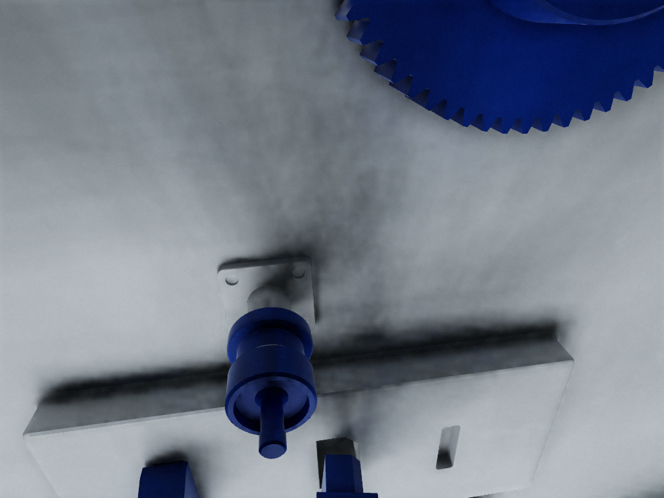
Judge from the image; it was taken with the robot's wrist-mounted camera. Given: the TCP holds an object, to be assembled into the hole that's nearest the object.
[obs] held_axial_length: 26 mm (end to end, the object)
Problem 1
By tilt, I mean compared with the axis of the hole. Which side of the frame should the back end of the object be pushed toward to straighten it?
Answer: Right
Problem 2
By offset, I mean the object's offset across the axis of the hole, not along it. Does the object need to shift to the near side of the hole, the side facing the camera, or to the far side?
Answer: near
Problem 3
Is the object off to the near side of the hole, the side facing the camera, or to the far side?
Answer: far
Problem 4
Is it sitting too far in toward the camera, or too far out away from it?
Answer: Too far out away from it
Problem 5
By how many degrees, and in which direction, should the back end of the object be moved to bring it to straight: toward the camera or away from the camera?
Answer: 5°, away from the camera
